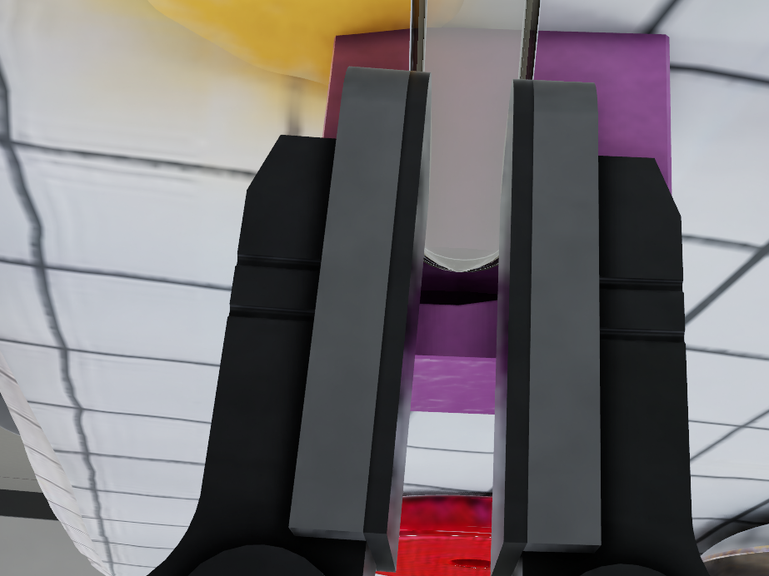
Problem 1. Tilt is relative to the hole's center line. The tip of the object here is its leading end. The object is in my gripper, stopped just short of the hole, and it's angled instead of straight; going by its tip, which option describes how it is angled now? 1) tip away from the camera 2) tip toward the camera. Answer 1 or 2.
2
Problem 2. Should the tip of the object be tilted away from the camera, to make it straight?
Yes
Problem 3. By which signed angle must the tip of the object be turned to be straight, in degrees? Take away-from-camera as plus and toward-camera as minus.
+11°
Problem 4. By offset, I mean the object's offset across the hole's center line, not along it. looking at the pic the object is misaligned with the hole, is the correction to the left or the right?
to the left
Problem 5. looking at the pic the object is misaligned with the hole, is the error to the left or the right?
to the right
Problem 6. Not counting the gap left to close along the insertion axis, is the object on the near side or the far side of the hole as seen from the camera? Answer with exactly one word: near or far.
near
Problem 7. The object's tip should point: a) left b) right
b
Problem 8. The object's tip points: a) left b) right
a
